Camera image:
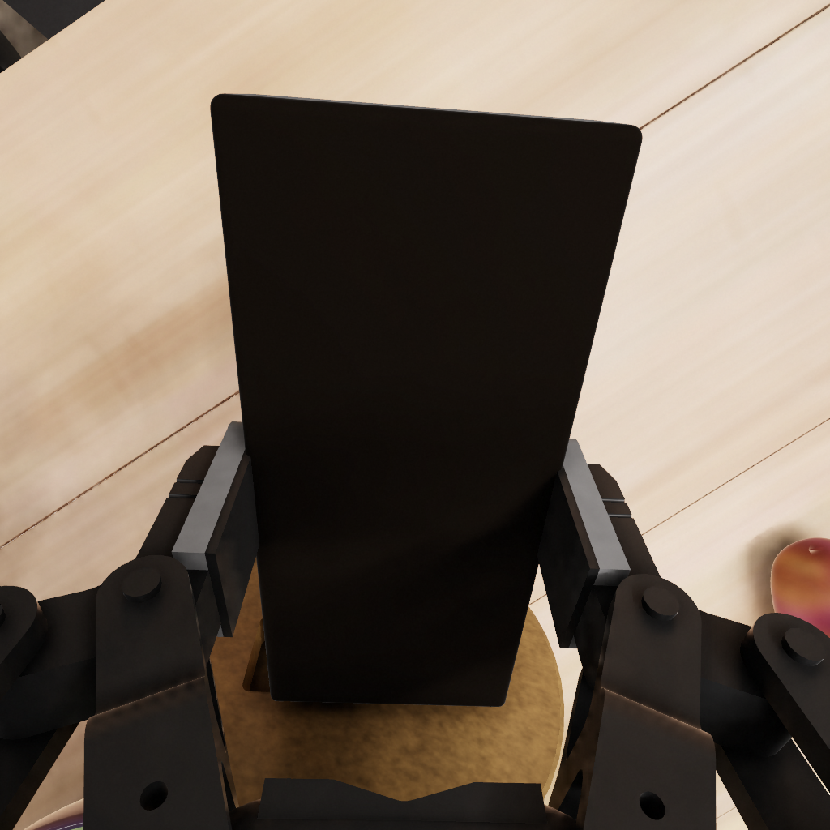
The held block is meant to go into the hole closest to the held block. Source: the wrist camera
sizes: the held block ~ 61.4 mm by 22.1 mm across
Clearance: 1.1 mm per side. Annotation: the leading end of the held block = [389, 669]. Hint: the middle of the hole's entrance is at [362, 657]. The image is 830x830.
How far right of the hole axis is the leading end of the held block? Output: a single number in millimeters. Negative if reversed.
8
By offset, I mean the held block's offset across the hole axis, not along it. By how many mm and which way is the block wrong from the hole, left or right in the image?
8 mm right
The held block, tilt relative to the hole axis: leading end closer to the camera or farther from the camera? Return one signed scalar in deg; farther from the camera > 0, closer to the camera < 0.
-1
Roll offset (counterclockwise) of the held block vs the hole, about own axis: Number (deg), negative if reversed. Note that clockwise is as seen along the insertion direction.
0
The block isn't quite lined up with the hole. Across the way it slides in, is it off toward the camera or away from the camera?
toward
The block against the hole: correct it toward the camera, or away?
away
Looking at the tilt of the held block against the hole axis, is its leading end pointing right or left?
Right
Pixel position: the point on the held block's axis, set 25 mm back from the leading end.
[394, 606]
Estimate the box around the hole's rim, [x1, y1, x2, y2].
[240, 616, 474, 702]
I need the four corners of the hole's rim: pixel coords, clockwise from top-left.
[261, 616], [466, 628], [474, 702], [240, 690]
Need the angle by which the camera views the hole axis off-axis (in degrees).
35
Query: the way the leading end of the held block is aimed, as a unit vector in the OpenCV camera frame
[-0.07, 0.86, 0.50]
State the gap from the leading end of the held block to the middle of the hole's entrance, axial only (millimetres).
5
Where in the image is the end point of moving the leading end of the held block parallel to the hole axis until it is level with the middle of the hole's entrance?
[388, 679]
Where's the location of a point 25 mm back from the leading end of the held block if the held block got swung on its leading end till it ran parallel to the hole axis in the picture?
[397, 608]
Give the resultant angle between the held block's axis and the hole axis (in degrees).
2
